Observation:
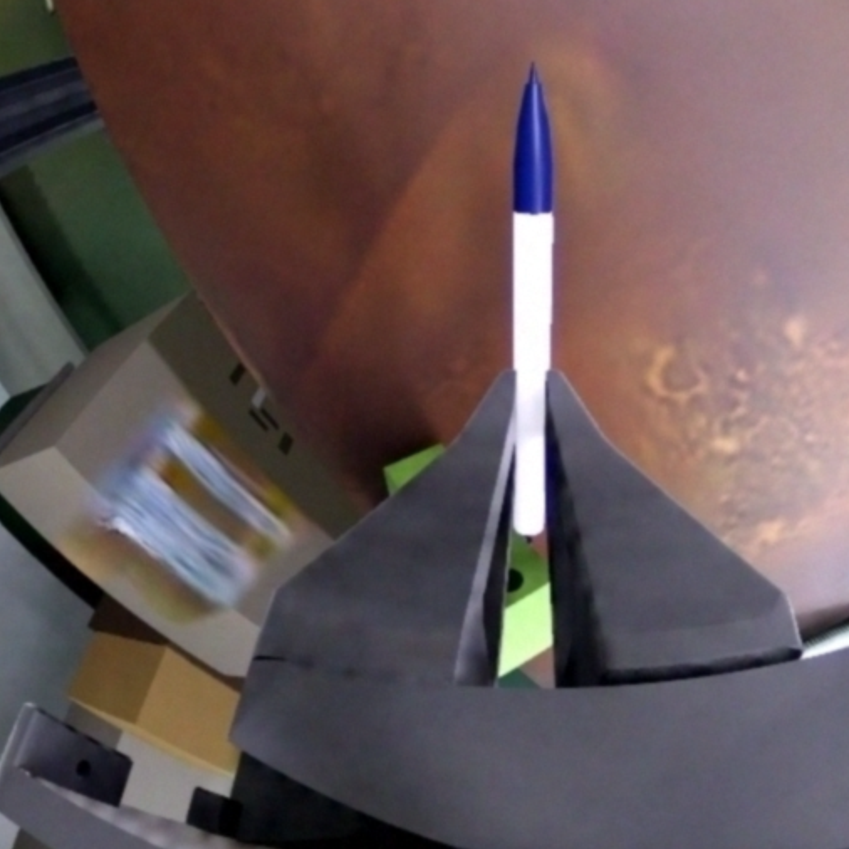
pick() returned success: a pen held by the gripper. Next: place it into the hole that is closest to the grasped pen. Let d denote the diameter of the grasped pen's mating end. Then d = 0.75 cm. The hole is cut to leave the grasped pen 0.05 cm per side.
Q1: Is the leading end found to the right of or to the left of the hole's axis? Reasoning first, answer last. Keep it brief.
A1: Leading end at [528, 525], hole at [508, 580]
Gap along the axis ≈ 29.2 mm
Pushed straight in, it lands at [527, 580]
Its miss has a component of 18.5 px to the right
Scale that way ≈ 3.51 px/mm
Offset = 18.5 / 3.51 = 5.3 mm
=> right
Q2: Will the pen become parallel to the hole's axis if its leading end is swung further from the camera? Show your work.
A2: If it were straight, the pen would be seen about 35° from end-on
It's seen about 46° from end-on
Its tail end leans 46 - 35 = 11° further from the camera, so its leading end points nearer to the camera
=> yes
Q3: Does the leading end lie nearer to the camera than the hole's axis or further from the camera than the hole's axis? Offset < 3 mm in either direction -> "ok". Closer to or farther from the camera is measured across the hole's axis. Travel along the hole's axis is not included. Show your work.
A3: Leading end at [528, 525], hole at [508, 580]
Gap along the axis ≈ 29.2 mm
Pushed straight in, it lands at [527, 580]
Its miss has a component of 0.7 px nearer to the camera
Scale that way ≈ 2.86 px/mm
Offset = 0.7 / 2.86 = 0.2 mm
=> ok
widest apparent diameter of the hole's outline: 30 px
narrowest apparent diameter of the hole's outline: 24 px
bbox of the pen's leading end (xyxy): [513, 515, 543, 535]
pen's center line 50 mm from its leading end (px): [531, 349]
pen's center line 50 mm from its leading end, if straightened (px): [531, 374]
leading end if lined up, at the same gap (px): [507, 524]
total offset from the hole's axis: 5.3 mm
